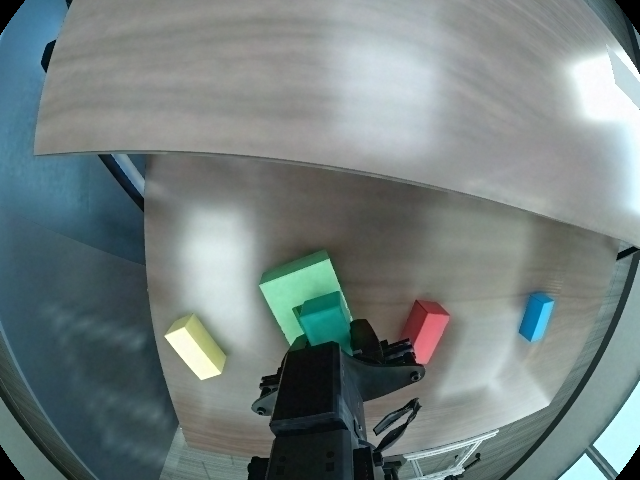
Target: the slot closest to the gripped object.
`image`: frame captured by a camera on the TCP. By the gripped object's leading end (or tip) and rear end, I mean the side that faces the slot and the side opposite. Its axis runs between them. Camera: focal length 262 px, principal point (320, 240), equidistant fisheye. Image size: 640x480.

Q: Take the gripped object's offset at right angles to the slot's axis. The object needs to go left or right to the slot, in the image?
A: Left
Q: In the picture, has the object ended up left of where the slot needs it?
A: No
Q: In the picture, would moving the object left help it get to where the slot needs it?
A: Yes
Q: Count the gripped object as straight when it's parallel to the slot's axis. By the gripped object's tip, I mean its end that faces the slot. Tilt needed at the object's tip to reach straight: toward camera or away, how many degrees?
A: Toward, 6°
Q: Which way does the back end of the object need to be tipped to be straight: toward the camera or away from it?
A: The back end needs to be tipped away from the camera.
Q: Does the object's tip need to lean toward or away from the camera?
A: It needs to lean toward the camera.
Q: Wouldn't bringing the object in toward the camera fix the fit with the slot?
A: No
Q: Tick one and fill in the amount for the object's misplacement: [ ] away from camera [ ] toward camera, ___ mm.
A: Toward camera, 11 mm
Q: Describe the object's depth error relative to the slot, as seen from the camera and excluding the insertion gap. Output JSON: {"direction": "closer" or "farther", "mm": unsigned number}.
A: {"direction": "closer", "mm": 11}
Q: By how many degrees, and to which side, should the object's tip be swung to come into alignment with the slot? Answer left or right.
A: 7 degrees, left
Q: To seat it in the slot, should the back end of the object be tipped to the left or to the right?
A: right
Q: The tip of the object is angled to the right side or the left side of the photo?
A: It is angled to the right side.
